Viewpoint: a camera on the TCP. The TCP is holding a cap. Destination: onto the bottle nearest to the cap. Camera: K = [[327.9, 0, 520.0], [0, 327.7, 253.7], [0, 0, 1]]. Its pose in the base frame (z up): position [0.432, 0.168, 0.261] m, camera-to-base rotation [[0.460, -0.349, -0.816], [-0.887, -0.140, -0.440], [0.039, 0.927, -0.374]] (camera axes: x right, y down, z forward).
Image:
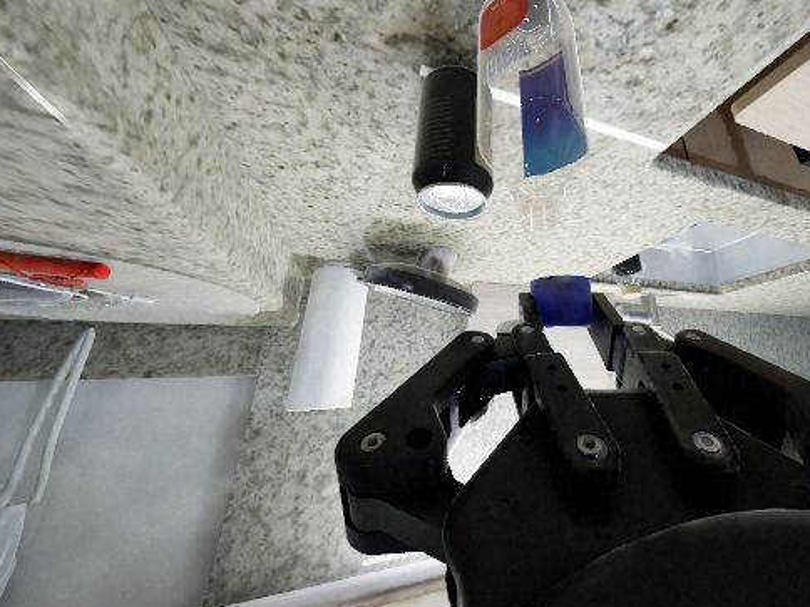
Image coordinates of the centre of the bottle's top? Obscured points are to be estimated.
[540, 222]
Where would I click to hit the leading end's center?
[559, 281]
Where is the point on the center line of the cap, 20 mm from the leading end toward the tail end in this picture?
[562, 321]
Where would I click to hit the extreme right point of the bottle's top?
[563, 220]
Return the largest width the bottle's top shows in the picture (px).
45 px
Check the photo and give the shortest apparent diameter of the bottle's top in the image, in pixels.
21 px
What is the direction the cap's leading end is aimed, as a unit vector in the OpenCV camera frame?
[-0.03, -0.96, 0.29]
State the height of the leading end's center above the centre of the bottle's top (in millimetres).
35.9 mm
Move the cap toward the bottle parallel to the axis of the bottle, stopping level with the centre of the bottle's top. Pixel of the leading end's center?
[554, 218]
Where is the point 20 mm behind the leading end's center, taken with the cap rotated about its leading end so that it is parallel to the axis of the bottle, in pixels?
[563, 320]
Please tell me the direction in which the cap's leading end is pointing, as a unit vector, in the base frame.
[0.09, 0.04, -1.00]
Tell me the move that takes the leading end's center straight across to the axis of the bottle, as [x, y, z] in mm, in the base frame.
[-6.7, 4.7, 0.0]
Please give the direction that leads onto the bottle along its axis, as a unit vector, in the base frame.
[0.00, 0.00, -1.00]
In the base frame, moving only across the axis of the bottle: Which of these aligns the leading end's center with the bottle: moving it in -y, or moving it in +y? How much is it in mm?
+y, 4.7 mm
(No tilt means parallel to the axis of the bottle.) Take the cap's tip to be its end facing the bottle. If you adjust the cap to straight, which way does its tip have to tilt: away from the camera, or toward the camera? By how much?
Away from the camera, 5 degrees
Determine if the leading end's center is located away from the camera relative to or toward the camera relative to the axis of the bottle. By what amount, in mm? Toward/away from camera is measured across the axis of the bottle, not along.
toward, 3.0 mm
